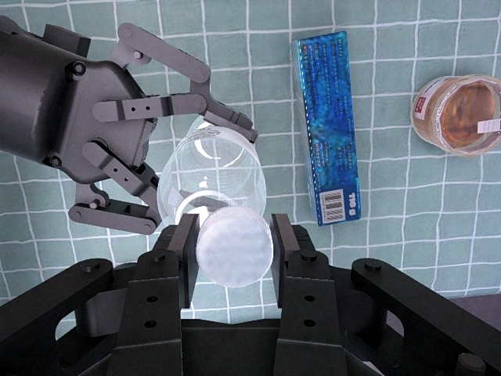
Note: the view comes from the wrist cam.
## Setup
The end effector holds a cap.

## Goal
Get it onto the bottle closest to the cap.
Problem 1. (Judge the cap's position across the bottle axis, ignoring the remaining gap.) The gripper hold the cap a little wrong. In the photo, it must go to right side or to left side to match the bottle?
Left side
